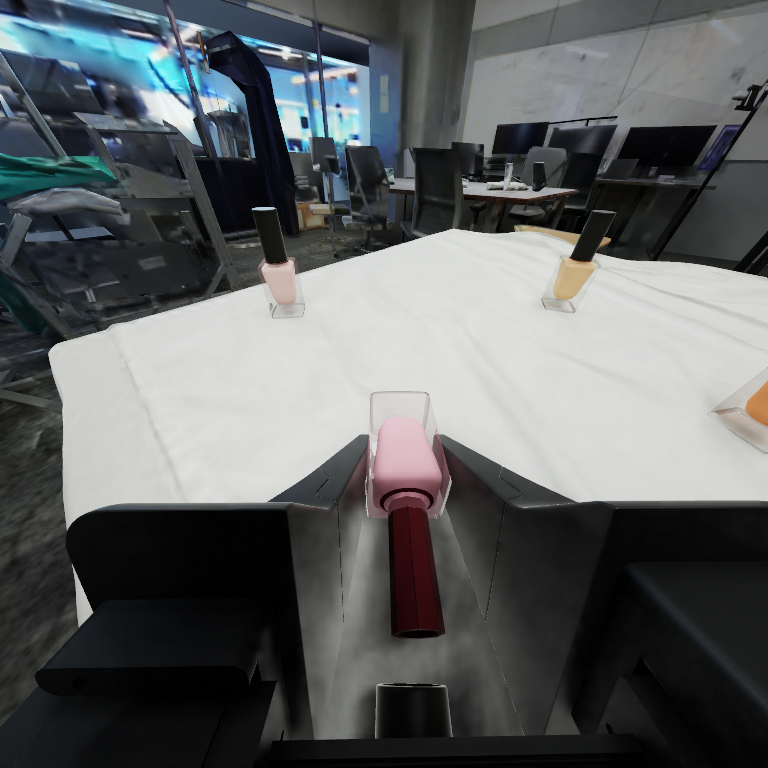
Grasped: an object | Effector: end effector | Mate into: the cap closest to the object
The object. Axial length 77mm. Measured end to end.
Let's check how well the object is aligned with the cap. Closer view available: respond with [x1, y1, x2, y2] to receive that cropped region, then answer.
[280, 480, 560, 760]
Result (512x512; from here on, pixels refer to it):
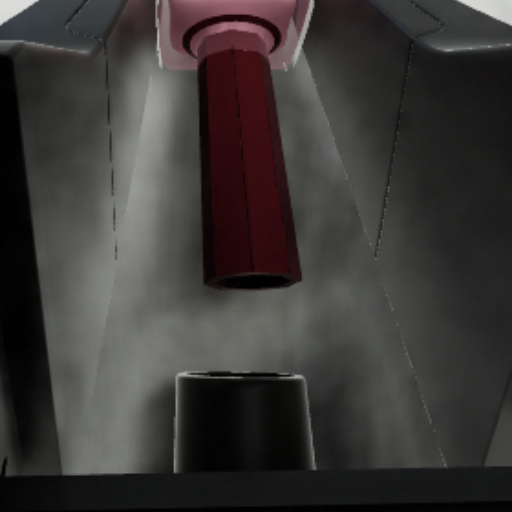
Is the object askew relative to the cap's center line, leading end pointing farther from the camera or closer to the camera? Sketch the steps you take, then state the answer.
Leading end at [252, 282]
30 mm back along its center line: [232, 51]
If it were straight, that would be at [237, 45]
The difference has a component of 5.5 px farther from the camera
At about 2.33 px/mm, that's 5.5 / 2.33 = 2.4 mm
Its back end leans asin(2.4 / 30) = 5° that way, so its leading end points closer to the camera
=> Closer
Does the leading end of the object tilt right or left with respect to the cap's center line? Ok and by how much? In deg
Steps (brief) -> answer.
Leading end at [252, 282]
30 mm back along its center line: [232, 51]
If it were straight, that would be at [237, 45]
The difference has a component of 5.6 px left
At about 5.57 px/mm, that's 5.6 / 5.57 = 1.0 mm
Its back end leans asin(1.0 / 30) = 2° that way, so its leading end points right
=> Right, 2 degrees
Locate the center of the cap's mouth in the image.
[240, 374]
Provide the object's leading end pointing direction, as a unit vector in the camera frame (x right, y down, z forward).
[0.02, 0.60, -0.80]
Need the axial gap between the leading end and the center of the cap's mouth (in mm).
8.1 mm
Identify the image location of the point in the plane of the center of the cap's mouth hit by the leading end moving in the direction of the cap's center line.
[259, 379]
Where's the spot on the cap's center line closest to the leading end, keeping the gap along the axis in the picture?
[236, 287]
